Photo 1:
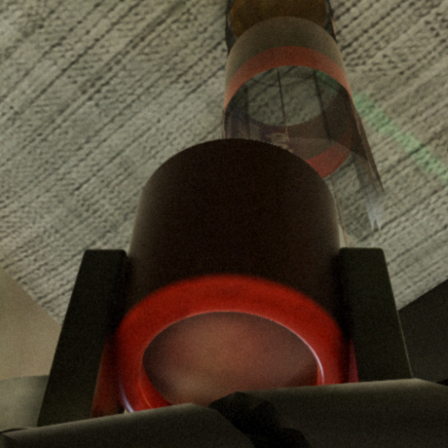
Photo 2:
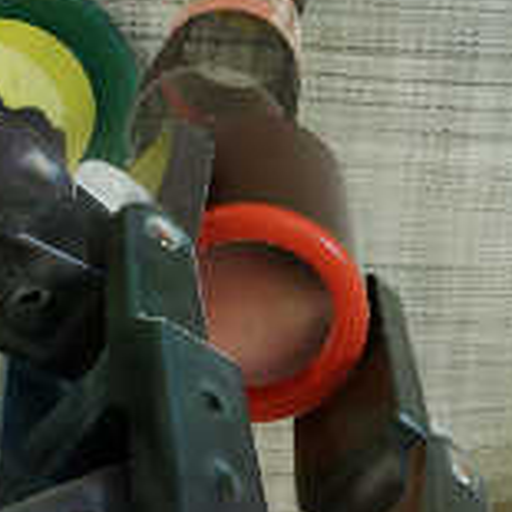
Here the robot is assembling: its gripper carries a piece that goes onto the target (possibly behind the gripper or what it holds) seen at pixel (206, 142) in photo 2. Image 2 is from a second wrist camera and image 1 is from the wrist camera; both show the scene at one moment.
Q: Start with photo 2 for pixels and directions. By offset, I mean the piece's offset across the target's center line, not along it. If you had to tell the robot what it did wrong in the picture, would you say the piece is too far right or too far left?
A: I'd say it's too far right.
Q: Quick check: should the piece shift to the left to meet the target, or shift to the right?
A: It should shift to the left.
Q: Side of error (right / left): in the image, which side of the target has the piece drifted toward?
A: Right
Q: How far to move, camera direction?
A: 7.3 mm toward the camera.
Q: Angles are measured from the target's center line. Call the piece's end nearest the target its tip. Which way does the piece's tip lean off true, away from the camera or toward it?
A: Away
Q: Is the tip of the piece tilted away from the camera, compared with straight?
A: Yes
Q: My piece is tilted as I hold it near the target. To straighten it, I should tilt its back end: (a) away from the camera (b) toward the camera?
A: a
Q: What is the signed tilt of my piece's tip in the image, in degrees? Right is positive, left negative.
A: -3°
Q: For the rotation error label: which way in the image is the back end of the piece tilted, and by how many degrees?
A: Right, 3°
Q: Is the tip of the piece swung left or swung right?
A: It's swung left.
